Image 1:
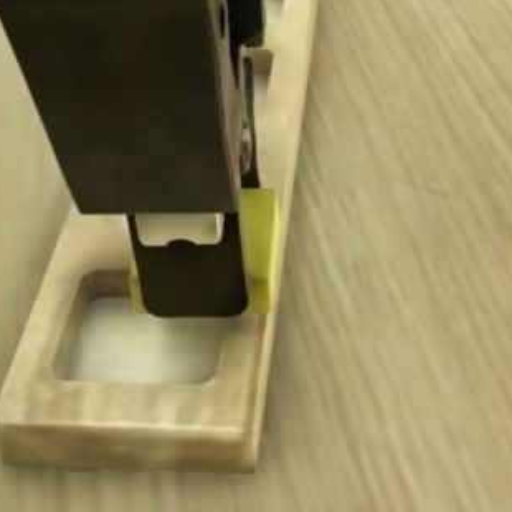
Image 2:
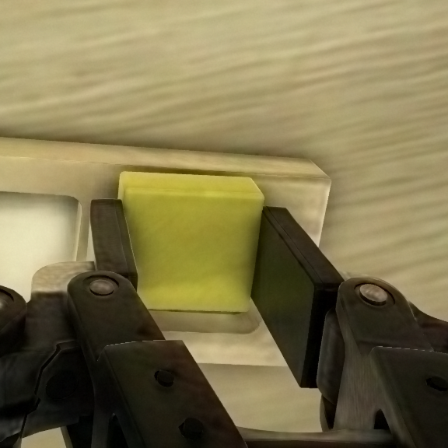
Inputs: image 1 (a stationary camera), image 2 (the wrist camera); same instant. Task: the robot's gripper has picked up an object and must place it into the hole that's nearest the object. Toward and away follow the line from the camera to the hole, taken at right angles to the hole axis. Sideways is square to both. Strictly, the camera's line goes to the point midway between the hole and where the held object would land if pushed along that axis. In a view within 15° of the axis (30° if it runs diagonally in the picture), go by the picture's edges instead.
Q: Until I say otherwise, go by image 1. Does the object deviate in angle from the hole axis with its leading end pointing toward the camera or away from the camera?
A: Toward
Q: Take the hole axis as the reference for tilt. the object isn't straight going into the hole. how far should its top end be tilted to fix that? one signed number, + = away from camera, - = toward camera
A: -2°
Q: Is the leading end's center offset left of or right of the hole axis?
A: Right
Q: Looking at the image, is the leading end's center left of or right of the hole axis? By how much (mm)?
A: 16.3 mm right
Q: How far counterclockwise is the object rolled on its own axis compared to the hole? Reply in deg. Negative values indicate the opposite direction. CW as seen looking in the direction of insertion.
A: 2
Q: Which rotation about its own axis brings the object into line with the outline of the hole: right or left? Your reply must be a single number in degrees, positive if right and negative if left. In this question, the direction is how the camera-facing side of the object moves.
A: -2
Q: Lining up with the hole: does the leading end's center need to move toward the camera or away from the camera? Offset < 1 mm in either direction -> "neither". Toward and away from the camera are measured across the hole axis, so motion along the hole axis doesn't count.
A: Toward
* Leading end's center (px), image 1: (210, 268)
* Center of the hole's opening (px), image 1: (145, 323)
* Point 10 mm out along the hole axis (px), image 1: (139, 290)
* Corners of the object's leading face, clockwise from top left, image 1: (156, 225), (280, 224), (272, 315), (134, 316)
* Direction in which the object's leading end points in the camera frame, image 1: [0.06, 0.80, 0.60]
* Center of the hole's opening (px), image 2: (203, 269)
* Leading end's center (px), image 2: (179, 230)
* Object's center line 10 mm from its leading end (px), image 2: (188, 250)
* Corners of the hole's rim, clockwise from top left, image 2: (144, 199), (281, 208), (258, 335), (126, 329)
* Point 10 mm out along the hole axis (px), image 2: (214, 290)
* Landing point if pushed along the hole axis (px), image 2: (173, 216)
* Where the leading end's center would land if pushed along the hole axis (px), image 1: (214, 293)
